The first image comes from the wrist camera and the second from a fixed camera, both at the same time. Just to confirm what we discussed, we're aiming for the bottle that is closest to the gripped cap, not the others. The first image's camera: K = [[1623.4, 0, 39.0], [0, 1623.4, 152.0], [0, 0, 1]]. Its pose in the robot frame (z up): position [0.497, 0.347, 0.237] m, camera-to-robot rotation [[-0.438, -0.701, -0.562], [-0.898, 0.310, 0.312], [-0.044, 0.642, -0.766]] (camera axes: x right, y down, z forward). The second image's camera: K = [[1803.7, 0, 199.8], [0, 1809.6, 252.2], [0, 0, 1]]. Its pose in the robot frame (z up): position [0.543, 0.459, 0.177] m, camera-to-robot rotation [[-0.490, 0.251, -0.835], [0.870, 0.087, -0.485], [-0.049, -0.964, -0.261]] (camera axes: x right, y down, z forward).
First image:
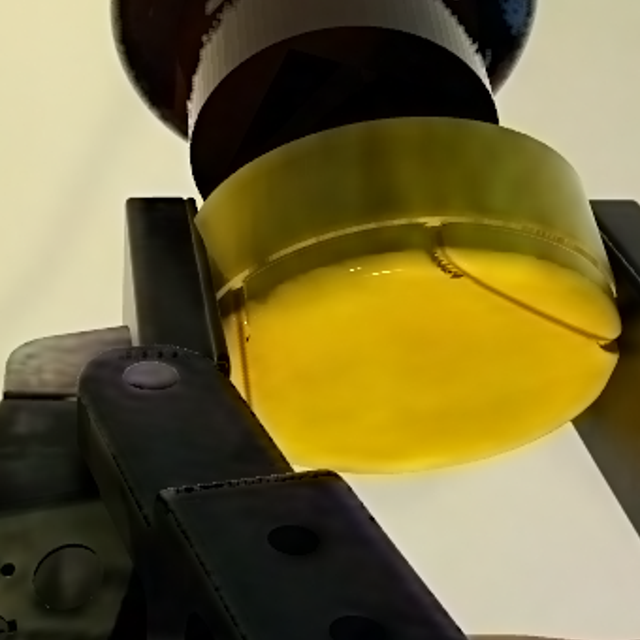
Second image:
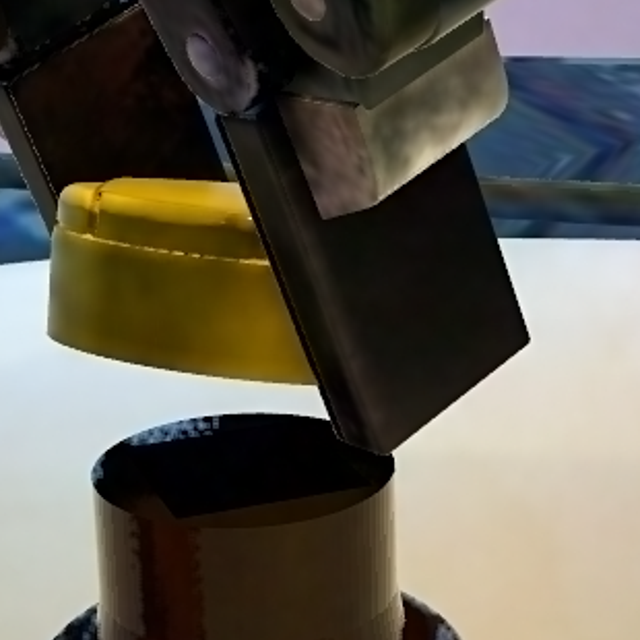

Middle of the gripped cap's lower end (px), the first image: (384, 237)
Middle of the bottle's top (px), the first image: (343, 150)
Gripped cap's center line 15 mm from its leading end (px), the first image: (406, 369)
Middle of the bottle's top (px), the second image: (242, 466)
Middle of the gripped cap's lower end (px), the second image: (231, 350)
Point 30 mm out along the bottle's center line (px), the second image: (229, 190)
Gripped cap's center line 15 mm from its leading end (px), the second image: (247, 210)
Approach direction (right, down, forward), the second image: [0.05, 0.96, 0.26]
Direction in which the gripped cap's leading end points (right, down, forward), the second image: [-0.11, 0.99, 0.08]
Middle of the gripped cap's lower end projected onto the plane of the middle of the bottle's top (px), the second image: (236, 454)
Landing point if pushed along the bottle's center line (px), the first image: (371, 161)
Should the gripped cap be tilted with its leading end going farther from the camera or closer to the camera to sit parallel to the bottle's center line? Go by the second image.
Farther
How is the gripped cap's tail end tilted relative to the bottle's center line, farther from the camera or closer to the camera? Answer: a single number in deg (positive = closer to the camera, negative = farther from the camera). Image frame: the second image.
-10.4
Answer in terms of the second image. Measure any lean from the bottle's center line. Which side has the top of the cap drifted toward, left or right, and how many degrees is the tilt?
Right, 9.1°
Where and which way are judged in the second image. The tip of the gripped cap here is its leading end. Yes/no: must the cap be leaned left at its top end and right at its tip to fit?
yes
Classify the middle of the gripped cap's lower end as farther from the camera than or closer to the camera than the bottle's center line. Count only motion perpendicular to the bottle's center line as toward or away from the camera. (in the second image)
Farther
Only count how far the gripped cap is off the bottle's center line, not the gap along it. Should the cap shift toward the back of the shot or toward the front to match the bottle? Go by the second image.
Toward the front
